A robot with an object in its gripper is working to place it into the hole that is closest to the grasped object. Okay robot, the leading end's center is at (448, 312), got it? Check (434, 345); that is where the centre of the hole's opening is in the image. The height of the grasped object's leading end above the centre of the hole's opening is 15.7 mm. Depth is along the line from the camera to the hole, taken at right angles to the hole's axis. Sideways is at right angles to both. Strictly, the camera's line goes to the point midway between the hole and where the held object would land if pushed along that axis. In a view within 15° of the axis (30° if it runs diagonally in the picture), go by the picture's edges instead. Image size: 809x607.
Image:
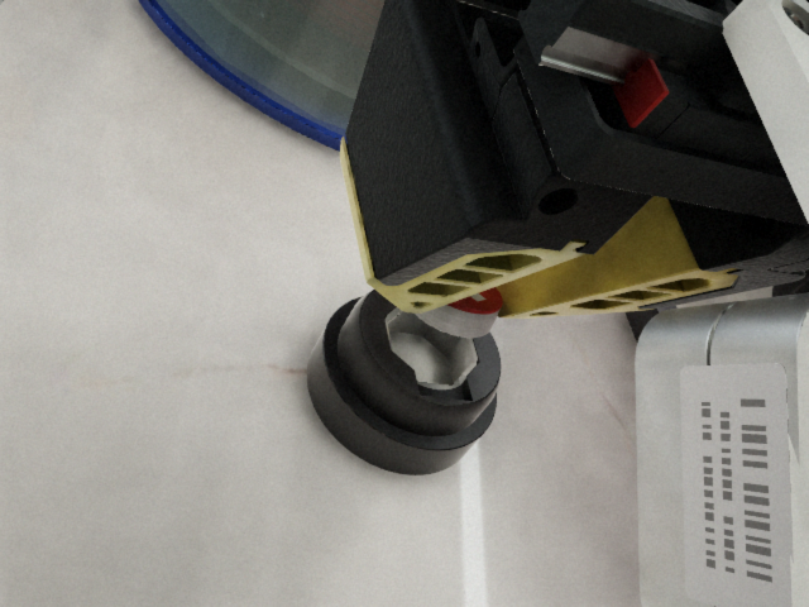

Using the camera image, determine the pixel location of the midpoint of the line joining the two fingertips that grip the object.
(449, 295)
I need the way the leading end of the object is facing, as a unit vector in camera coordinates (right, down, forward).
[-0.33, 0.83, 0.46]
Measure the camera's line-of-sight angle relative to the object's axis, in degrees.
63.3
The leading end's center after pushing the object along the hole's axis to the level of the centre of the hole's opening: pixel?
(421, 350)
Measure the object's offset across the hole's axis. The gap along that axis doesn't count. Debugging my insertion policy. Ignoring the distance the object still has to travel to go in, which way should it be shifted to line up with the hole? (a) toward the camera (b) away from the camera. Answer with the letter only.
b
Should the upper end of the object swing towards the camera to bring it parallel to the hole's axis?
yes
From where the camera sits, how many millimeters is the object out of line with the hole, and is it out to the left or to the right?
1.8 mm, to the left
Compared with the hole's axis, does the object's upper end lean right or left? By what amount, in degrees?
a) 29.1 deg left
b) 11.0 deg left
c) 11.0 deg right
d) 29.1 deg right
b
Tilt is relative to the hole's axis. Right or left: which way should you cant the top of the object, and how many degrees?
Right, 11.0 degrees
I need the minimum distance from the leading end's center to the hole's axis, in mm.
5.0
